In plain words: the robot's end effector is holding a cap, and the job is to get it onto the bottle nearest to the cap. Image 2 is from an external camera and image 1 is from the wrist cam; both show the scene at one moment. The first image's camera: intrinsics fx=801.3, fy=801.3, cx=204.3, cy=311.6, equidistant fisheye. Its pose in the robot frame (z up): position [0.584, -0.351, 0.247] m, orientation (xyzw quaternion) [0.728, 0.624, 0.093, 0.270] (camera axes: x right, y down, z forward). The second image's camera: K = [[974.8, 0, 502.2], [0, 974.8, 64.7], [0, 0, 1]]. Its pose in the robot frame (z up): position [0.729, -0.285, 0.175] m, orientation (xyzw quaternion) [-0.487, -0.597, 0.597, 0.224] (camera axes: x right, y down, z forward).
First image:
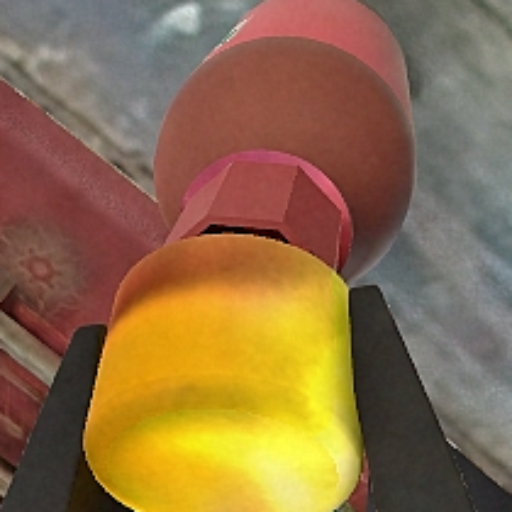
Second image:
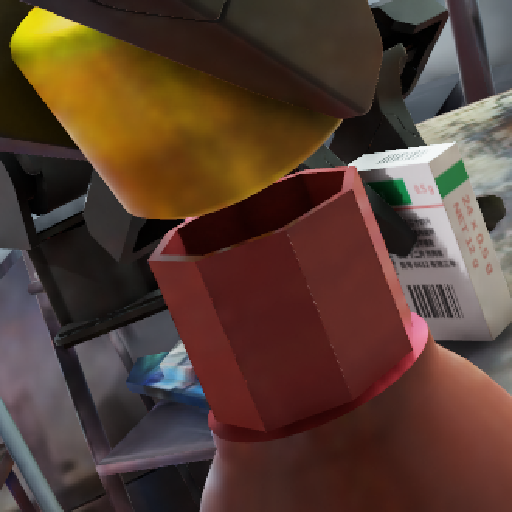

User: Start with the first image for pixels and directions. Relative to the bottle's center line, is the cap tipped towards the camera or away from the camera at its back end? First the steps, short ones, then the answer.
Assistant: Leading end at [236, 315]
20 mm back along its center line: [225, 433]
If it were straight, that would be at [208, 400]
The difference has a component of 30.1 px away from the camera
At about 6.27 px/mm, that's 30.1 / 6.27 = 4.8 mm
Its back end leans asin(4.8 / 20) = 14° that way, so its leading end points towards the camera
So: away

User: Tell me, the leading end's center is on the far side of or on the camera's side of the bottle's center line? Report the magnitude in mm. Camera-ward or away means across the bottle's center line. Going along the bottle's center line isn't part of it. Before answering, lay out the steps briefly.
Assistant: The first image: leading end at [236, 315], bottle at [242, 298]
The second image: leading end at [249, 139], bottle at [256, 210]
Let g be the gap along the axis, d the offset away from the first image's camera, and s the offset to the right in the first image
s ≈ -0.1 mm
In the first image it looks 2.5 mm out along the axis: 0.52 g + 0.85 d = 2.5
In the second image it looks 8.9 mm out along the axis: 0.97 g - 0.07 d - 0.23 s = 8.9
Solving: g = 9.0 mm, d = -2.5 mm
So: camera's side, 2.5 mm

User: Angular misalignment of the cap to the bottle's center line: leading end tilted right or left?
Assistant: left
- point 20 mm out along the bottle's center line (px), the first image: [217, 374]
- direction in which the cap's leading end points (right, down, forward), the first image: [0.10, -0.73, 0.68]
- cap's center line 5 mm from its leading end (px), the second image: [229, 109]
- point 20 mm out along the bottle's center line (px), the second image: [199, 68]
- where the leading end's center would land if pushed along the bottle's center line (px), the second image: [273, 202]
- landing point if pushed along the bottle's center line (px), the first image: [246, 284]

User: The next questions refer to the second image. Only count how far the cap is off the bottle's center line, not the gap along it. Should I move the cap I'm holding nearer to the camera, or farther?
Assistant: I should move it nearer.
